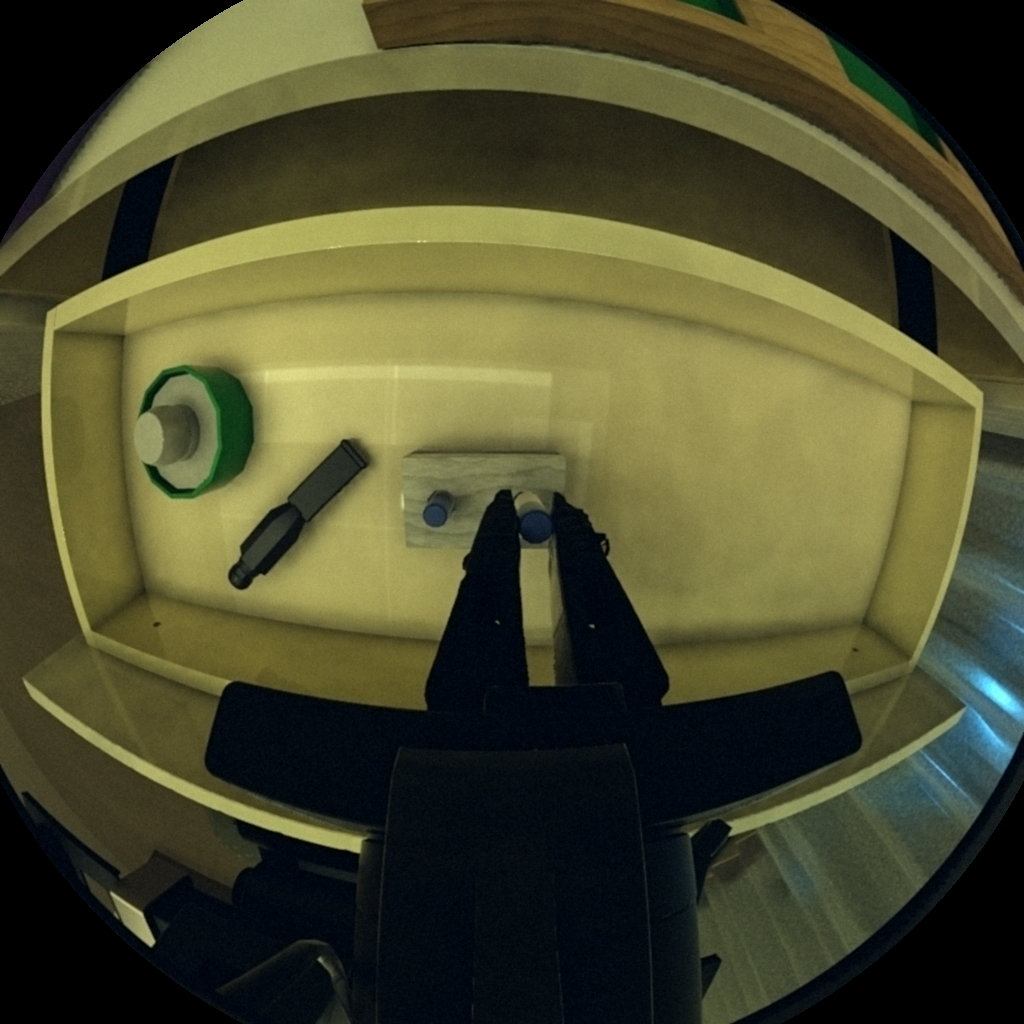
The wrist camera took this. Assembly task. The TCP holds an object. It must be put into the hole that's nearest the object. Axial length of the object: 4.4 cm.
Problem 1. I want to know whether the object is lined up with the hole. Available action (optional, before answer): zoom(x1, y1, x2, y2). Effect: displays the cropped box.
zoom(490, 460, 590, 560)
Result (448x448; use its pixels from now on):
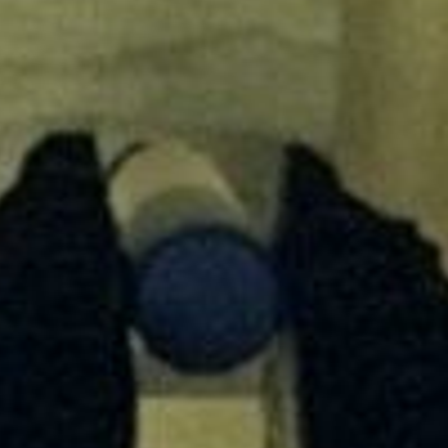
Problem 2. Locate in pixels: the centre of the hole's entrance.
[159, 200]
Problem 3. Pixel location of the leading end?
[166, 198]
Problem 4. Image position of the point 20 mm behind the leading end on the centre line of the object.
[181, 236]
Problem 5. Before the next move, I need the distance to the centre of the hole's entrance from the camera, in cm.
15.2 cm
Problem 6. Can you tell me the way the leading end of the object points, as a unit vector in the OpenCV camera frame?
[-0.01, -0.15, 0.99]
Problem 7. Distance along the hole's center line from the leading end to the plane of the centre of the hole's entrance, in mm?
Unclear from nearly end-on: probably 3 to 19 mm. A look from the side would settle it.
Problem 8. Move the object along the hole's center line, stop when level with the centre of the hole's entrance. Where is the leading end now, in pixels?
[157, 167]
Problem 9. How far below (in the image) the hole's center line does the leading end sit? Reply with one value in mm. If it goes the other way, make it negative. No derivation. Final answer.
-2.9
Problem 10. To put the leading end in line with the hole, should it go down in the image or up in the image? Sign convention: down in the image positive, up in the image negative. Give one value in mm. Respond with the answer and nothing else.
2.9
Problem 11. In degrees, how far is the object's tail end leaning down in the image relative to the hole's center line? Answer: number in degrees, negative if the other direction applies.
-7
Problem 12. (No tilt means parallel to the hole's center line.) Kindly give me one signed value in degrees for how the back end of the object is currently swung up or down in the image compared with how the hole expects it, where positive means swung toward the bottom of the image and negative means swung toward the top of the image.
-7°
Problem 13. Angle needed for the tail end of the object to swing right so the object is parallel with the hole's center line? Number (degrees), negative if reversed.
1
